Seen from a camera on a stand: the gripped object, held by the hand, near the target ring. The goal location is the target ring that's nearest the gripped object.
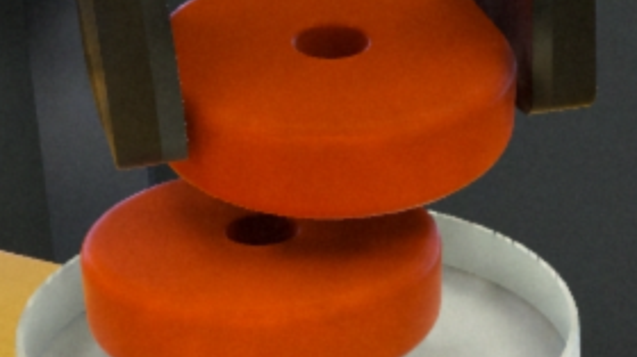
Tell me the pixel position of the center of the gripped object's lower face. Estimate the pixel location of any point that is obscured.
x=332, y=126

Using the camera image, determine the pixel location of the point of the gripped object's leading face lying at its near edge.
x=340, y=226

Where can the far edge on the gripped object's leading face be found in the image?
x=326, y=43

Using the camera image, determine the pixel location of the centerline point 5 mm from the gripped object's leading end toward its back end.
x=332, y=83

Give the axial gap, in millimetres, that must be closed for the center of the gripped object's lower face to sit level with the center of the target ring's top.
9 mm

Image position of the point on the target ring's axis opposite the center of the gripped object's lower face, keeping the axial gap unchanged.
x=258, y=146

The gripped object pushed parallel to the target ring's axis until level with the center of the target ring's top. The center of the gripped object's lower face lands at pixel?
x=334, y=205

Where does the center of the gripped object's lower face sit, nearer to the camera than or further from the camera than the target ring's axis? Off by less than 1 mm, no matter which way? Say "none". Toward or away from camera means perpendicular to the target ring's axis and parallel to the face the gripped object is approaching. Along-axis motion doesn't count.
Further

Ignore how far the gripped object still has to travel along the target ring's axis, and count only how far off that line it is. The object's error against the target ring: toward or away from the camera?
Away

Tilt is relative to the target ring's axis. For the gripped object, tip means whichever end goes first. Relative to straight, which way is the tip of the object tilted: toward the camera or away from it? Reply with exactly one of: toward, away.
away

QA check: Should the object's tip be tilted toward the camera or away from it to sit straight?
The tip should be tilted 9.8° toward the camera.

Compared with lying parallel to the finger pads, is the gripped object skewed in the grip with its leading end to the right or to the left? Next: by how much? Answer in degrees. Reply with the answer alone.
Left, 0.2 degrees
